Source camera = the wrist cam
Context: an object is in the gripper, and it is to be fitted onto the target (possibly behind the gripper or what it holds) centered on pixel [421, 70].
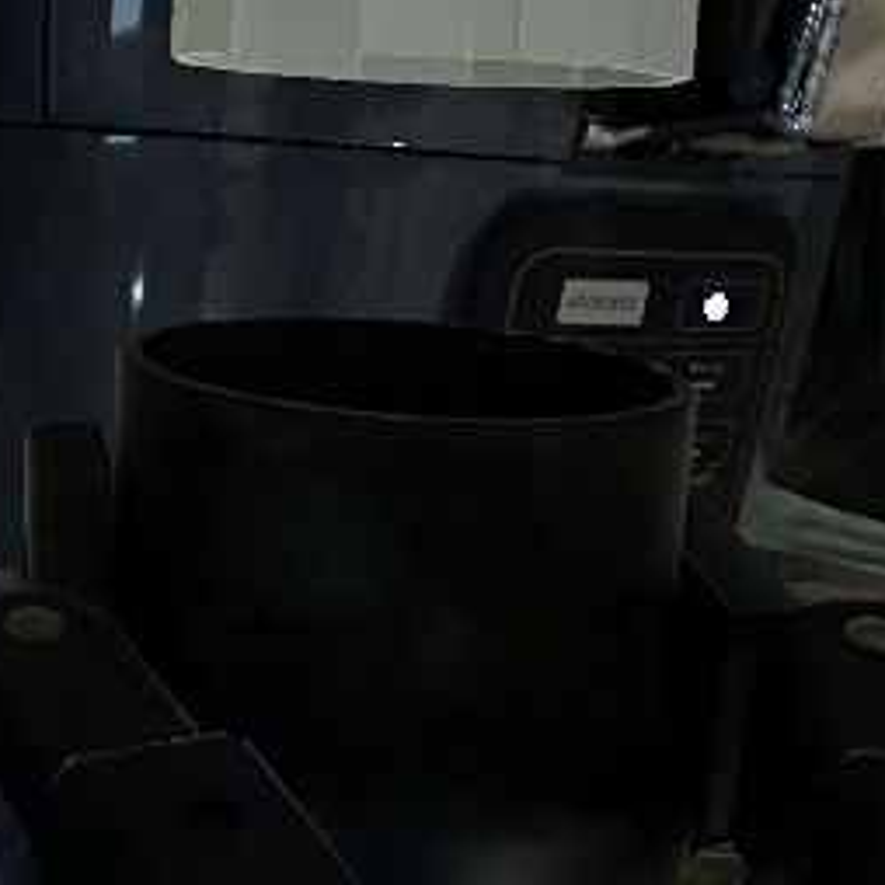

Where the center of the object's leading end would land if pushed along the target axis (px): (418, 70)
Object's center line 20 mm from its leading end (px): (387, 594)

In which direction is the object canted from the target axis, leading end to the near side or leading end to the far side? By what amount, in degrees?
4° to the near side

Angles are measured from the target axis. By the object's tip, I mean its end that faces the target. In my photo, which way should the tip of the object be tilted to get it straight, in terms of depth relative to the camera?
Away from the camera

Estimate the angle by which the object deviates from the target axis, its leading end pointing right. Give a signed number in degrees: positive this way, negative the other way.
0
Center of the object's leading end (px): (400, 359)

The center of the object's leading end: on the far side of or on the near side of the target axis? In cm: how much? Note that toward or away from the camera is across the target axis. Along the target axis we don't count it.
Can't tell exactly from this view: probably between 1.20 cm to the near side and 0.90 cm to the far side. A closer look or another angle would help.
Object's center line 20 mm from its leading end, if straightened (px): (384, 598)

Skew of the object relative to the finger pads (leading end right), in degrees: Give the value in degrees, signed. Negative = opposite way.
0
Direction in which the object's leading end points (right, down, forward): [0.03, -0.99, -0.11]
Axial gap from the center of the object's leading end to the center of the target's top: 2.38 cm
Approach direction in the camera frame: [0.06, -1.00, -0.04]
